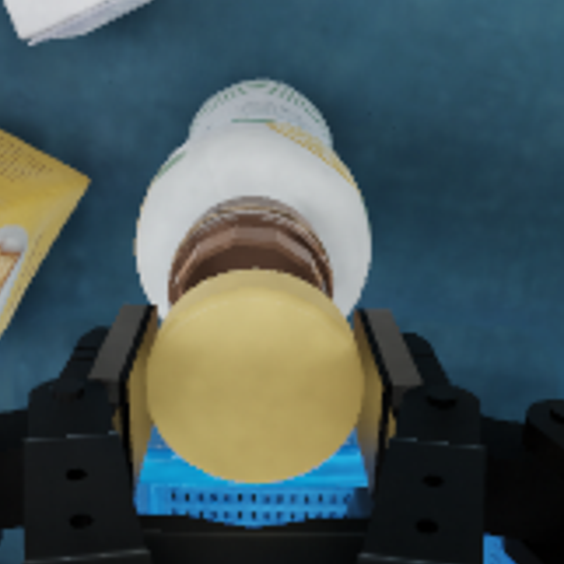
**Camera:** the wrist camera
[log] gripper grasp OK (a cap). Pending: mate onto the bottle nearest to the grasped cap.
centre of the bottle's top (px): [249, 313]
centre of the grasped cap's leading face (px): [255, 363]
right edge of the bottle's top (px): [328, 317]
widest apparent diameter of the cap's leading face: 203 px
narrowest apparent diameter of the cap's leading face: 182 px
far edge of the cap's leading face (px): [251, 450]
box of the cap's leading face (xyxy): [154, 267, 357, 450]
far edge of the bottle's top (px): [246, 384]
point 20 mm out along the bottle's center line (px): [247, 351]
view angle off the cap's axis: 25°
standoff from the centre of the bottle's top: 18.8 mm
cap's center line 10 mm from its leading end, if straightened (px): [254, 386]
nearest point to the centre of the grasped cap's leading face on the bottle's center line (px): [247, 349]
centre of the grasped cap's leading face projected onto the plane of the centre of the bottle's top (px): [256, 327]

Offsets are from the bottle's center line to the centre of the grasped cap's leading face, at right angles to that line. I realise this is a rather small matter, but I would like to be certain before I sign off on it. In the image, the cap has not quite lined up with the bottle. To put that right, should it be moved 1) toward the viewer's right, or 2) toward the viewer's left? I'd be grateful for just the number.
2

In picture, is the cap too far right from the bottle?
Yes

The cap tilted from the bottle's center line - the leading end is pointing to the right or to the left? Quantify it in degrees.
0°

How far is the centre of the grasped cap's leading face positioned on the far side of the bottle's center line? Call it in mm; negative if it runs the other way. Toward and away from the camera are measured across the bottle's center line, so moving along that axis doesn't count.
3.1
